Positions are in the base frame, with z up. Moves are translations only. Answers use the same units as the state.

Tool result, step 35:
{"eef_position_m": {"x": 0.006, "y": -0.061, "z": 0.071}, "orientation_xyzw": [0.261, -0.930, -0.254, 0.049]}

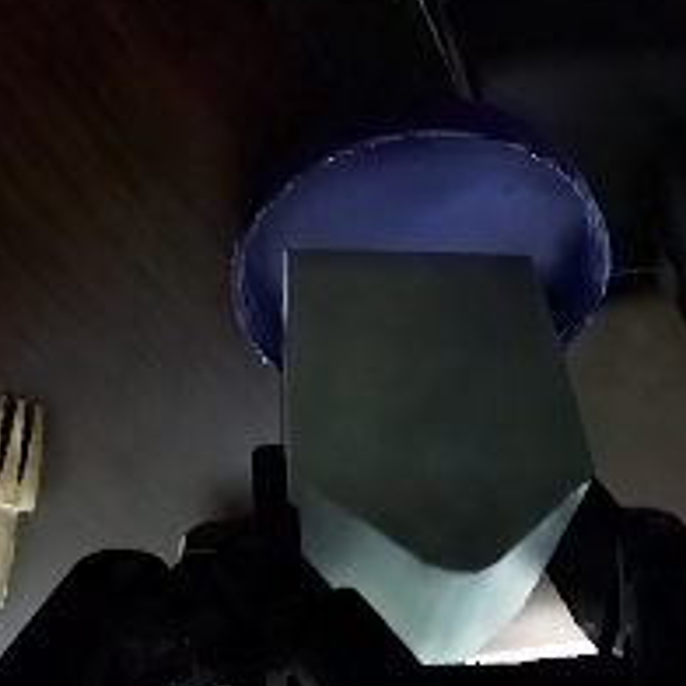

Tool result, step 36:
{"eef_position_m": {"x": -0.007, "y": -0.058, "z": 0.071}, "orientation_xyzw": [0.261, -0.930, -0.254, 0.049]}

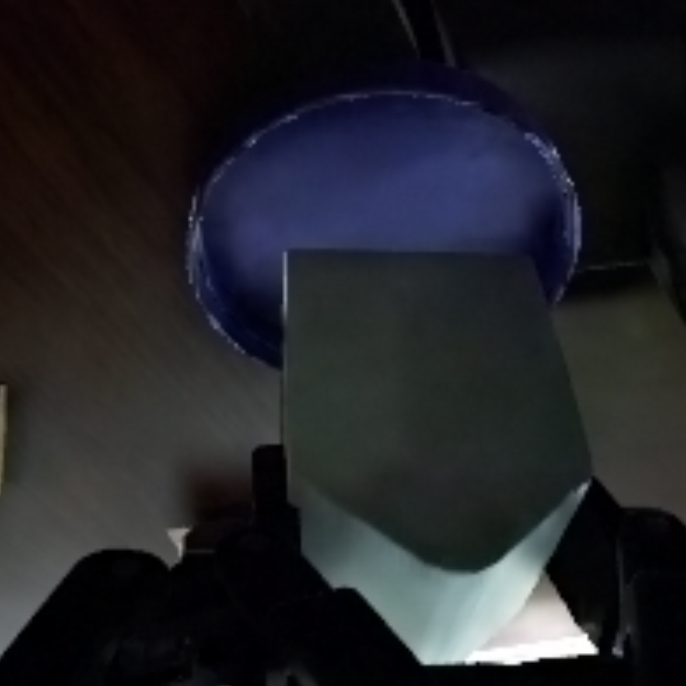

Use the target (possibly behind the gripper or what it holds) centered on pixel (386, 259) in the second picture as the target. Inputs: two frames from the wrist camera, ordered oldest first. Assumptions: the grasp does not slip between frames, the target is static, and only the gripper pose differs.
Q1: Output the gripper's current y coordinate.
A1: -0.058
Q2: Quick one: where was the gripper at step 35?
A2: {"x": 0.006, "y": -0.061, "z": 0.071}
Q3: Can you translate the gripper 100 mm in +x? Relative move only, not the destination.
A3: {"x": 0.100, "y": 0.000, "z": 0.000}
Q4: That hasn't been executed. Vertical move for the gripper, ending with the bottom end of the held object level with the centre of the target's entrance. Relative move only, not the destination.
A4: {"x": 0.000, "y": 0.000, "z": -0.022}
